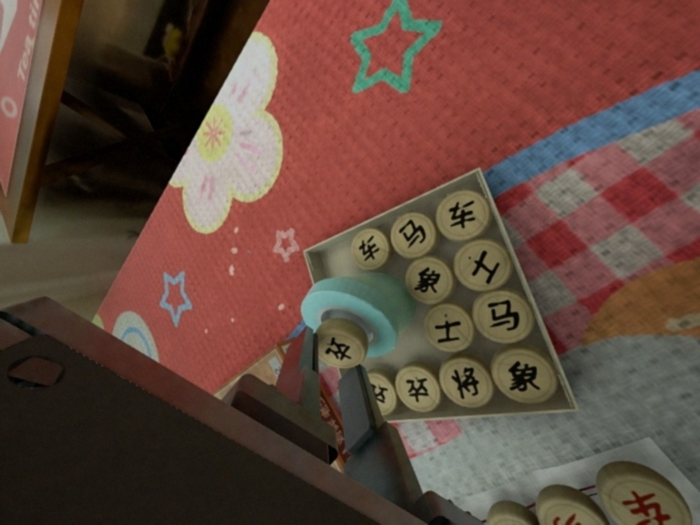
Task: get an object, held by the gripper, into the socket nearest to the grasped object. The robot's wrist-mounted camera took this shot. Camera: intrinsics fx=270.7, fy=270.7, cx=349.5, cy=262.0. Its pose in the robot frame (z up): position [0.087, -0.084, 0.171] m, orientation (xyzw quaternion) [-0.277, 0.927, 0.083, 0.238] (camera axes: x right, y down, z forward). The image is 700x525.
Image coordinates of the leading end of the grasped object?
[342, 335]
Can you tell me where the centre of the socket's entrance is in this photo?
[346, 327]
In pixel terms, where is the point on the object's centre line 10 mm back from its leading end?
[339, 349]
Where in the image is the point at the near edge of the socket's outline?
[352, 313]
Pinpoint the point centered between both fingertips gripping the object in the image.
[327, 358]
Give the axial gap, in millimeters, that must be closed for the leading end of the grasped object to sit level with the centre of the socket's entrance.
5.2 mm
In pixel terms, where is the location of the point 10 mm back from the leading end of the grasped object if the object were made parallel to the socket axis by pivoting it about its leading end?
[335, 351]
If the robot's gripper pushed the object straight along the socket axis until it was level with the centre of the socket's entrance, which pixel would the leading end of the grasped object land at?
[346, 327]
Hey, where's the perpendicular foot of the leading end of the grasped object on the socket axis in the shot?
[342, 335]
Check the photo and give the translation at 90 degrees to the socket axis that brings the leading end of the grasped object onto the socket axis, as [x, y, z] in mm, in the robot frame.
[0.0, 0.3, -0.2]
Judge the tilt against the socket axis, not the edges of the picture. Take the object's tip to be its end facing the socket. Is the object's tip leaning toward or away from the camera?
It's leaning away from the camera.
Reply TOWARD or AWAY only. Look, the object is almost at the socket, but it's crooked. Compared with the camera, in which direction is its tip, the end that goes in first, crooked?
AWAY
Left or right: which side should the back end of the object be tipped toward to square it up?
Left
